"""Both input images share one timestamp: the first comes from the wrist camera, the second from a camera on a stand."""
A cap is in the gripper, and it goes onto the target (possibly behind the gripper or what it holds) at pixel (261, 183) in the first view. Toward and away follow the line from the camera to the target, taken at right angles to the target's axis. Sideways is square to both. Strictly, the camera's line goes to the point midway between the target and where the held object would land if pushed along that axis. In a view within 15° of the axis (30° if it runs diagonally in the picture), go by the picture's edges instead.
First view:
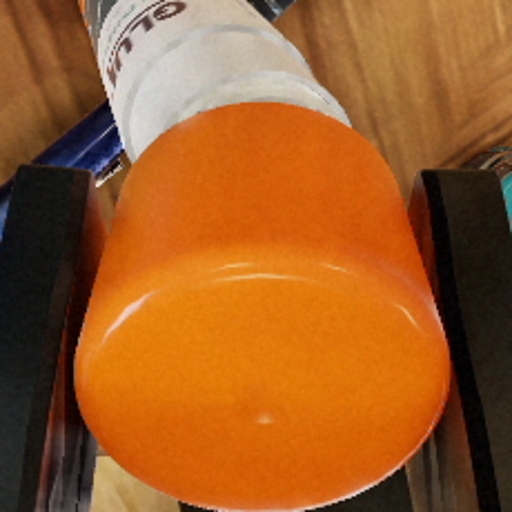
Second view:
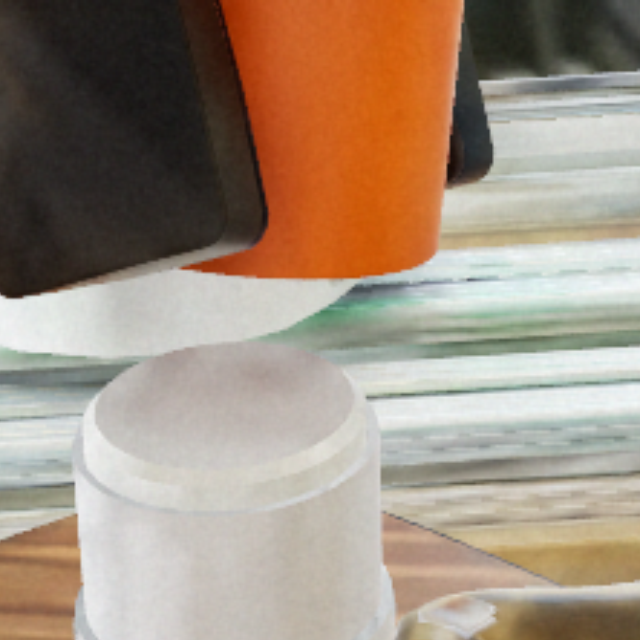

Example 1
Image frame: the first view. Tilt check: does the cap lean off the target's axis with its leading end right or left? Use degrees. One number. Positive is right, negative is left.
13
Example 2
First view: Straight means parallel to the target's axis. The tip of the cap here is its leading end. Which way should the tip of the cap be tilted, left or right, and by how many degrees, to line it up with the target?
Left, 13 degrees
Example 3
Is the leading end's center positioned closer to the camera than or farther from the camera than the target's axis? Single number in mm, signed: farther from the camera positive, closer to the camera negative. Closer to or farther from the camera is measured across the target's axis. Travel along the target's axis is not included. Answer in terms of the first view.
-3
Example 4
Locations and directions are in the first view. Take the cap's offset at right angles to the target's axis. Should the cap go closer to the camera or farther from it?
Farther
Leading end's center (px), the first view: [260, 229]
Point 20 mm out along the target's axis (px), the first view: [324, 278]
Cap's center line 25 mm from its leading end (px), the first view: [272, 405]
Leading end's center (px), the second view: [261, 240]
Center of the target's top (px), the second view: [223, 400]
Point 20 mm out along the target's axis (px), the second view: [210, 168]
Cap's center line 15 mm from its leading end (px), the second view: [275, 46]
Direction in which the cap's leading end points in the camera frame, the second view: [-0.06, 0.94, 0.33]
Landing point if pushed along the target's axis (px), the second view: [268, 383]
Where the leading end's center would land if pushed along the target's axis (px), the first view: [227, 173]
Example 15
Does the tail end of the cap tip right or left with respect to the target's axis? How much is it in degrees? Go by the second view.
Right, 7 degrees
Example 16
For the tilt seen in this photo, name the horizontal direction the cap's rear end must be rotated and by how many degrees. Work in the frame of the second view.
Left, 7°
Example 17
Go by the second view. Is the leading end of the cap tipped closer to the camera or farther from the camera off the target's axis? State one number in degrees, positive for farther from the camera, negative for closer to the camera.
-13
